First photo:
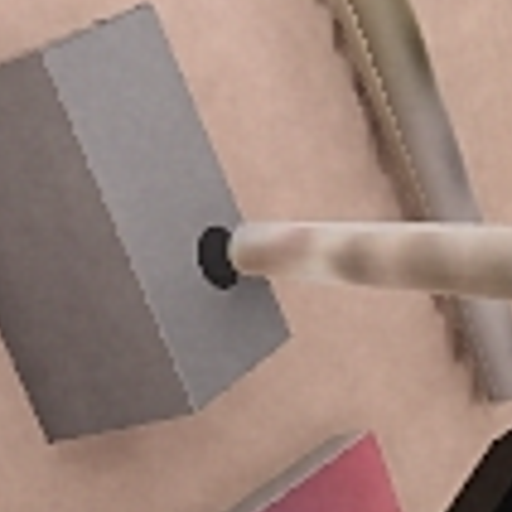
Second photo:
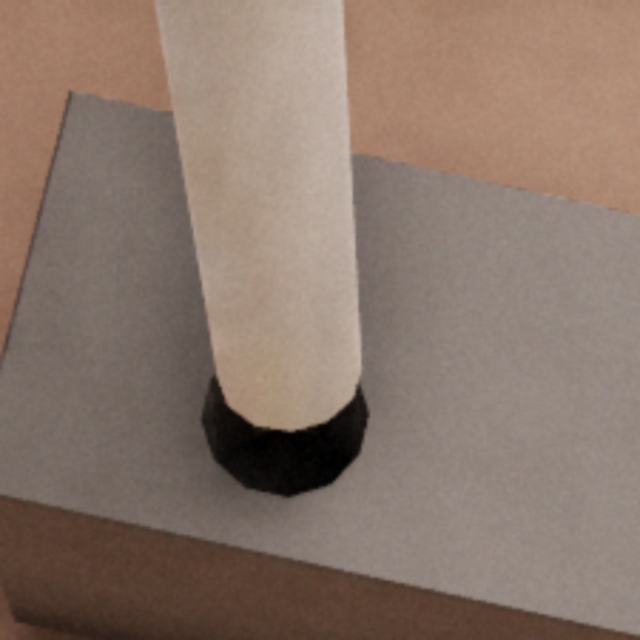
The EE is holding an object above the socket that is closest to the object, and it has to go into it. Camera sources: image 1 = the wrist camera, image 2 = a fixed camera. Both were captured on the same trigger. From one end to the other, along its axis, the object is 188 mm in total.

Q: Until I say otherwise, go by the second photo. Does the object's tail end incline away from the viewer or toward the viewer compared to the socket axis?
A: Away
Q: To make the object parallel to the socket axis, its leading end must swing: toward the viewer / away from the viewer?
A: Away
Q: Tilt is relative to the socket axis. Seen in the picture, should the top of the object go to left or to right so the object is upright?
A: right
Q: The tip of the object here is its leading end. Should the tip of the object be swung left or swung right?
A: It should be swung left.
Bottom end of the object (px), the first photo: [251, 248]
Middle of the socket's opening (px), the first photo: [219, 257]
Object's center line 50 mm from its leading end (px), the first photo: [478, 261]
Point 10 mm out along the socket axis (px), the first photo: [268, 244]
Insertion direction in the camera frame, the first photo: [-0.79, 0.25, 0.55]
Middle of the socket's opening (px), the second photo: [285, 416]
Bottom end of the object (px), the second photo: [289, 372]
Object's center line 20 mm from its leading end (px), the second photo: [264, 146]
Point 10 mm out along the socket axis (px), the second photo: [284, 362]
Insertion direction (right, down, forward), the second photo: [-0.02, 0.18, 0.98]
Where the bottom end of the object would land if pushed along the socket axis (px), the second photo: [289, 409]
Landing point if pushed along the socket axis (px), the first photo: [217, 257]
